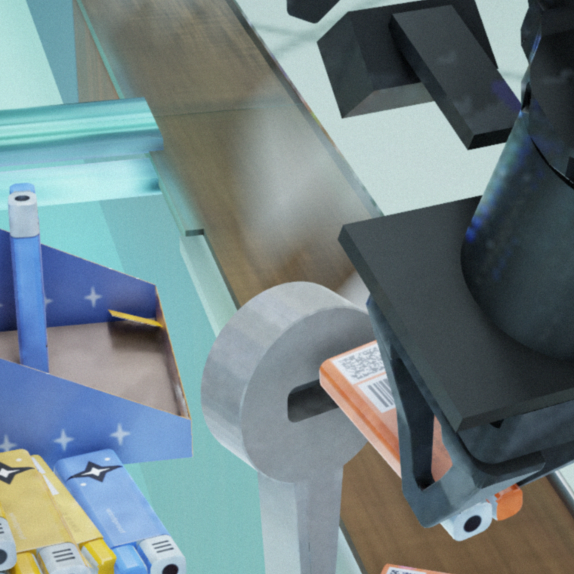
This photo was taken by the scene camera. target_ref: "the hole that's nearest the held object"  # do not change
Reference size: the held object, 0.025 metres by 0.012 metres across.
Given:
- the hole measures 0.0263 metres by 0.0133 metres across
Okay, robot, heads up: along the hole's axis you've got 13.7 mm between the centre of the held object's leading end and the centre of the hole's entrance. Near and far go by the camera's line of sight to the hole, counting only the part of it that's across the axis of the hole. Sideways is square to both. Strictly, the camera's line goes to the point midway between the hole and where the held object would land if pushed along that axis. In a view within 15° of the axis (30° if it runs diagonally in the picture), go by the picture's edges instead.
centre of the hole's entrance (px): (320, 396)
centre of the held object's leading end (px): (352, 362)
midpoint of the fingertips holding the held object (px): (452, 494)
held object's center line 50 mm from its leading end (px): (433, 452)
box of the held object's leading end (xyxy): [318, 338, 386, 386]
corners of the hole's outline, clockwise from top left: (287, 389), (352, 367), (351, 402), (287, 425)
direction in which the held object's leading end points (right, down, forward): [-0.50, -0.50, 0.70]
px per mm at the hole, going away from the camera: 2.2
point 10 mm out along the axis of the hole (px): (337, 408)
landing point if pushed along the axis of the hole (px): (327, 346)
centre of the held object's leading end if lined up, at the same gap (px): (344, 412)

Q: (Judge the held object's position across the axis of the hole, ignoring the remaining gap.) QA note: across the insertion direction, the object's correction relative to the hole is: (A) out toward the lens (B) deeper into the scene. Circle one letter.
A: B

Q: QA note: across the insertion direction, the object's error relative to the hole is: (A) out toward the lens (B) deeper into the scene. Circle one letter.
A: A

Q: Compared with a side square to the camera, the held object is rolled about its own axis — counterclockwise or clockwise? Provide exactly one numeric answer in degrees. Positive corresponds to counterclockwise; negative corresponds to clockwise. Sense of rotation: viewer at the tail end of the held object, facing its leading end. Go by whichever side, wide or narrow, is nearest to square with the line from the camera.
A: -29

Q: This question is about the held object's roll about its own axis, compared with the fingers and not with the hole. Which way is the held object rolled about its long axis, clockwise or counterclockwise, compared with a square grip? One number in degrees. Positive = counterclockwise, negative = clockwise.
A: 10

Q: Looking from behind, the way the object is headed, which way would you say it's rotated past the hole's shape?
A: Counterclockwise.

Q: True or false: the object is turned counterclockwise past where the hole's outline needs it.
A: True

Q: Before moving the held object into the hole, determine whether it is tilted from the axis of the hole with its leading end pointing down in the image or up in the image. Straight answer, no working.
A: up
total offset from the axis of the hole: 18 mm
